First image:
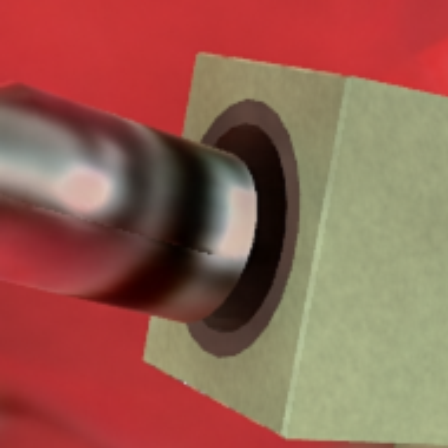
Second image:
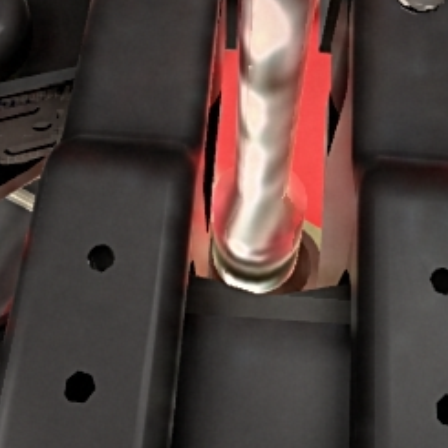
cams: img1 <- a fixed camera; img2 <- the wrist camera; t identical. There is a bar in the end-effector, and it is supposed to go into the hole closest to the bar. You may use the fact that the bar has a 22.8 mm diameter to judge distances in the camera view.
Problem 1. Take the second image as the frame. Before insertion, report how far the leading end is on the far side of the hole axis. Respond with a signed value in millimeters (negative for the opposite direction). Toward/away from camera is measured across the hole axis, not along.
0.7
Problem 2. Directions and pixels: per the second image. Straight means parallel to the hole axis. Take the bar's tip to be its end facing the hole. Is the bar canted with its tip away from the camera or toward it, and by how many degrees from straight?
Tip away from the camera, 8°
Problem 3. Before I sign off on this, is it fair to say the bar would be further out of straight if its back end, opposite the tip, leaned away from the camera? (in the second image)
No
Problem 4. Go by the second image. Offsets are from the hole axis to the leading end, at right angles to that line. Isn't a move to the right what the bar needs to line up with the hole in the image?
Yes
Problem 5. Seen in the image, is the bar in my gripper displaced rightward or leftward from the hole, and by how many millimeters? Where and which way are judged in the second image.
Leftward, 1.5 mm
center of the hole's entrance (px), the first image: (233, 228)
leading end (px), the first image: (203, 236)
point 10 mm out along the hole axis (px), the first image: (162, 218)
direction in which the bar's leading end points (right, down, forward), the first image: [0.66, 0.22, 0.72]
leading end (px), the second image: (255, 253)
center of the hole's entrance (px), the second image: (261, 264)
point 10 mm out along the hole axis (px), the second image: (260, 243)
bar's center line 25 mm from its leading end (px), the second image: (259, 208)
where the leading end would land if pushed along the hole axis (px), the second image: (255, 262)
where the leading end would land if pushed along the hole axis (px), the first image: (232, 240)
